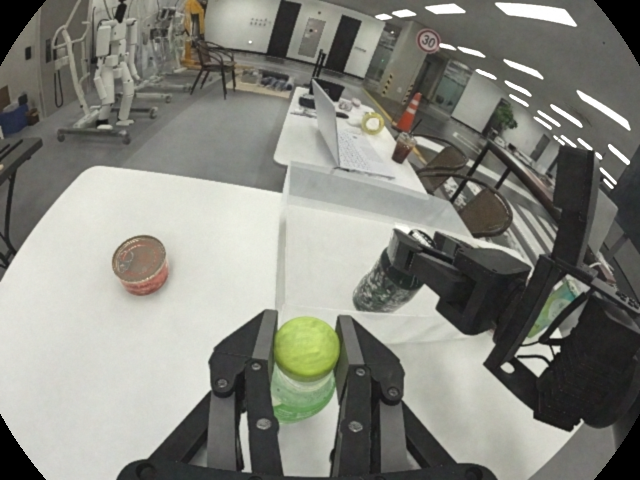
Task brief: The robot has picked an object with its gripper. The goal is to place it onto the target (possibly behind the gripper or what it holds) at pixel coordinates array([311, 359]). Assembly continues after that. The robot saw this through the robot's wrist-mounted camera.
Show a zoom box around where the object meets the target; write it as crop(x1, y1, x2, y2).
crop(250, 300, 370, 420)
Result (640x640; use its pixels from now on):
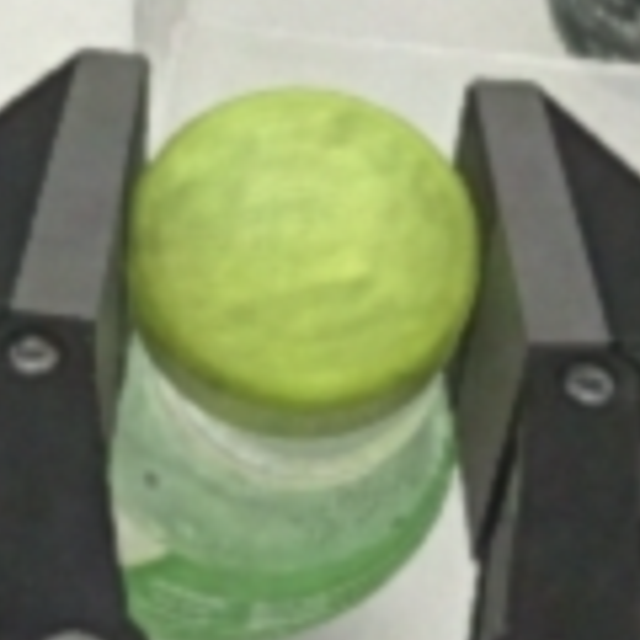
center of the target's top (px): [328, 318]
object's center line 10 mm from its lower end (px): [303, 240]
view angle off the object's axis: 20 deg
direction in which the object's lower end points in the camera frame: [-0.10, 0.71, 0.70]
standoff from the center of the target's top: 14 mm
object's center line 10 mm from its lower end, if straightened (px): [324, 243]
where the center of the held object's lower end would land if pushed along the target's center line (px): [264, 321]
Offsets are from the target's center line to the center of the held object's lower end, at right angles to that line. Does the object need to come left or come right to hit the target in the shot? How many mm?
Right, 7 mm
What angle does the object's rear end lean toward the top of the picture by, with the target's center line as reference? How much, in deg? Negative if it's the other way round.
1
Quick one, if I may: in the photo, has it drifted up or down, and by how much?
Down, 1 mm
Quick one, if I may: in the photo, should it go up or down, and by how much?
Up, 1 mm
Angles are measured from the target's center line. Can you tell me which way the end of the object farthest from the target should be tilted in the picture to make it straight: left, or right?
Right
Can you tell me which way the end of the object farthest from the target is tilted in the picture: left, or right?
Left
